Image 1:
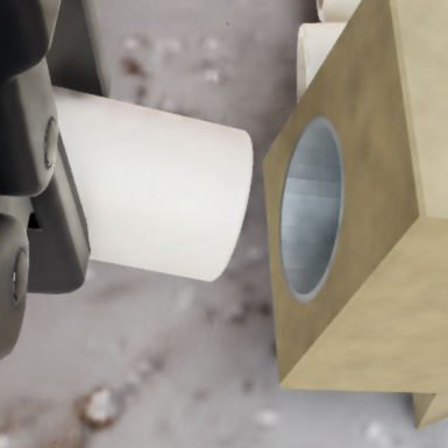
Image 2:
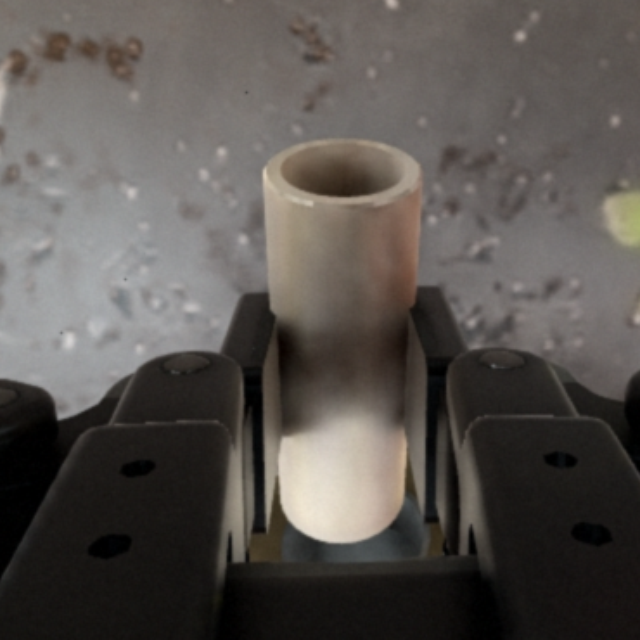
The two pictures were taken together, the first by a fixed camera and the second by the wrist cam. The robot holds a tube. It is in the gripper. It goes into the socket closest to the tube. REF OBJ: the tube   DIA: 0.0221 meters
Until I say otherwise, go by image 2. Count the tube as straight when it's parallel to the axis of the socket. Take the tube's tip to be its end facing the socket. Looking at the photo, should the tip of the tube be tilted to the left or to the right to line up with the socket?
To the right.
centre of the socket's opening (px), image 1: (309, 208)
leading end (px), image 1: (229, 206)
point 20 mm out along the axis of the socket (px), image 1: (176, 195)
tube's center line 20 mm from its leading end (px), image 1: (89, 176)
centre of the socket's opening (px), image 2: (355, 536)
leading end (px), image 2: (342, 492)
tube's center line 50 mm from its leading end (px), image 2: (342, 255)
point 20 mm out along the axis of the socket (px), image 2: (341, 461)
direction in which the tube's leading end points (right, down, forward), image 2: [-0.03, 0.87, 0.49]
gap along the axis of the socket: 12.3 mm
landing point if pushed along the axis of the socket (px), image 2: (350, 537)
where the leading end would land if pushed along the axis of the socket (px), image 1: (310, 213)
